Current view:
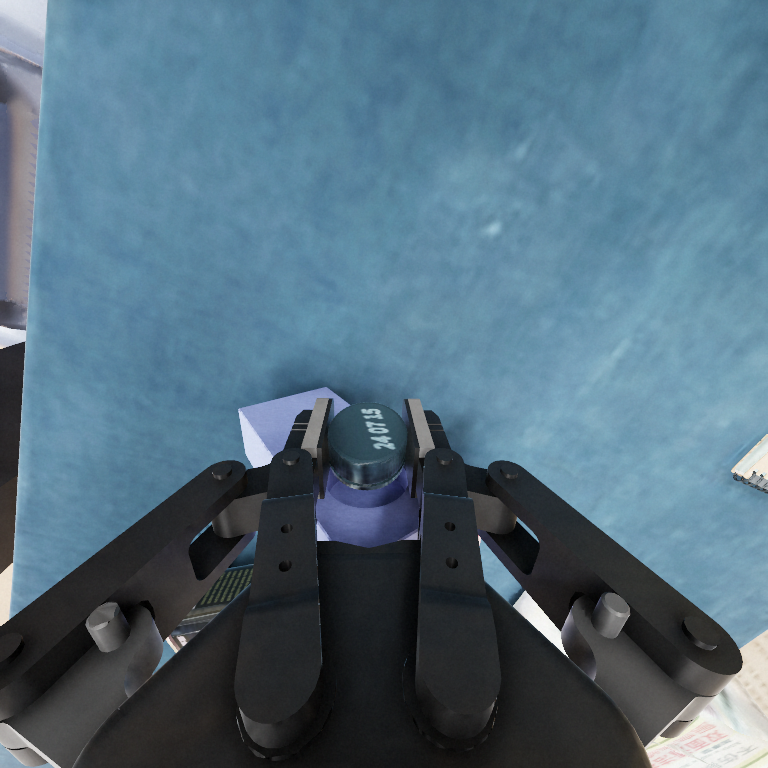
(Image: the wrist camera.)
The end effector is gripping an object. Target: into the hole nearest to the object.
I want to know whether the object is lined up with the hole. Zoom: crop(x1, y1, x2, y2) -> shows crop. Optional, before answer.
crop(250, 370, 420, 540)
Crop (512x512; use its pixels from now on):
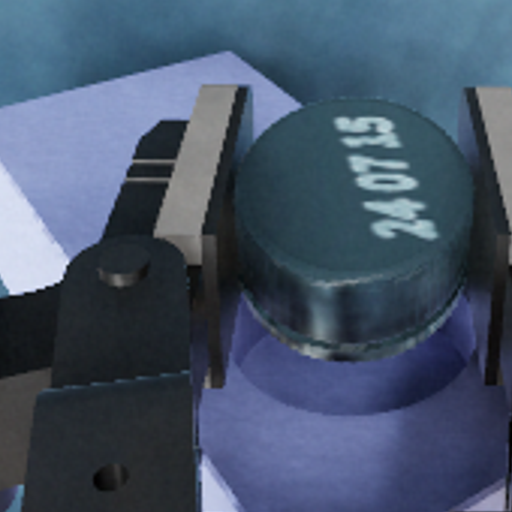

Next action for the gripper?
Tilt the object's back end 21 degrees away from the camera, pivoting on its leading end. Shift the object 1.6 mm toward the camera. Then push it straight in.
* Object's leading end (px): [353, 258]
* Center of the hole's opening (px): [353, 325]
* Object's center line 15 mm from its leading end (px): [356, 192]
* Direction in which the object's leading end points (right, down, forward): [-0.06, 0.70, 0.71]
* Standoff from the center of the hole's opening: 10.1 mm
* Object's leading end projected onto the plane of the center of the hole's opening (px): [352, 317]
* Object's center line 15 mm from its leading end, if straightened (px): [354, 163]
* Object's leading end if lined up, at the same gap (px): [354, 265]
